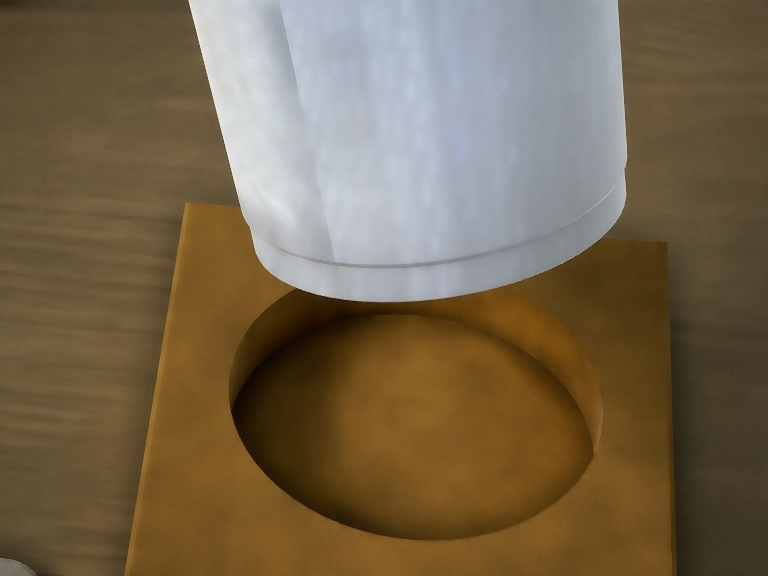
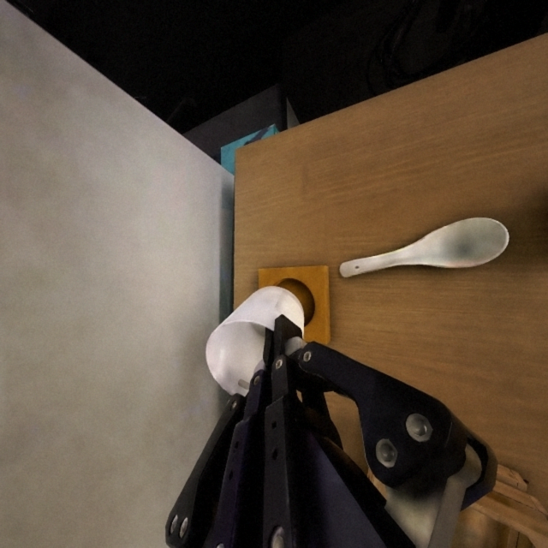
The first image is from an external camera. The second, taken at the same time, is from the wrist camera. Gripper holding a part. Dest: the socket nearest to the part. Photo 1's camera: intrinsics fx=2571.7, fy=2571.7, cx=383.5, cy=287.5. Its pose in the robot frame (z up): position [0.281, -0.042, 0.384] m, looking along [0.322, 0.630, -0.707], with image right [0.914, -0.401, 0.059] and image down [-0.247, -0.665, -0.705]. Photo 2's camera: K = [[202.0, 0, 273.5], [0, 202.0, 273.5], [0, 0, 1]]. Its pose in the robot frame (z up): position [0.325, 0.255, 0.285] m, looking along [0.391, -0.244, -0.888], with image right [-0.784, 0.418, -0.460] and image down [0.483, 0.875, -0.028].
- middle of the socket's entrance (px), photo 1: (415, 394)
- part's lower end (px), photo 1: (438, 215)
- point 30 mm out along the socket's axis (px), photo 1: (427, 276)
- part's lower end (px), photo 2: (274, 312)
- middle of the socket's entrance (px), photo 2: (289, 304)
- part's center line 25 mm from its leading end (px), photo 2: (269, 324)
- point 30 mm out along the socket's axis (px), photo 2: (279, 306)
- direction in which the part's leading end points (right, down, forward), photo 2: [0.21, -0.27, 0.94]
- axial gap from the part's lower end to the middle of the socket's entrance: 38.9 mm
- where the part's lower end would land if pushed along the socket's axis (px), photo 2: (288, 308)
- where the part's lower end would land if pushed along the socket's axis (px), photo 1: (423, 371)
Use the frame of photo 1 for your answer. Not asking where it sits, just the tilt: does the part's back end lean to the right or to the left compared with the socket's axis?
left
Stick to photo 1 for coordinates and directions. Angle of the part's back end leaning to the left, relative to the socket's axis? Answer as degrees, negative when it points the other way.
14
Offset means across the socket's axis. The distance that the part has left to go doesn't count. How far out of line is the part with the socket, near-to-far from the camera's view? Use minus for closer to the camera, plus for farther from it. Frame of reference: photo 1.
+5.9 mm
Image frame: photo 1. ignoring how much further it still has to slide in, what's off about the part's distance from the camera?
it's too far
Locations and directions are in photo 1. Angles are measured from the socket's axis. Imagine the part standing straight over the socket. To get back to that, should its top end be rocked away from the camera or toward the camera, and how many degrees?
Toward the camera, 18 degrees.
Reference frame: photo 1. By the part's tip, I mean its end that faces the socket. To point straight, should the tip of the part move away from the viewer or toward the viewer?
away
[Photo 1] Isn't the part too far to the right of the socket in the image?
Yes
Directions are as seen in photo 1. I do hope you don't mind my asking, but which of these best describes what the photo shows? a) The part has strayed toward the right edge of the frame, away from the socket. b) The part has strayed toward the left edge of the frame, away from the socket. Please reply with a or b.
a
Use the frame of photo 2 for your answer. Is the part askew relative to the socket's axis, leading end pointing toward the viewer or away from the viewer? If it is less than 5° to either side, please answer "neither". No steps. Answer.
away
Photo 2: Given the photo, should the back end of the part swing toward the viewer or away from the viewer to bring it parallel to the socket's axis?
away
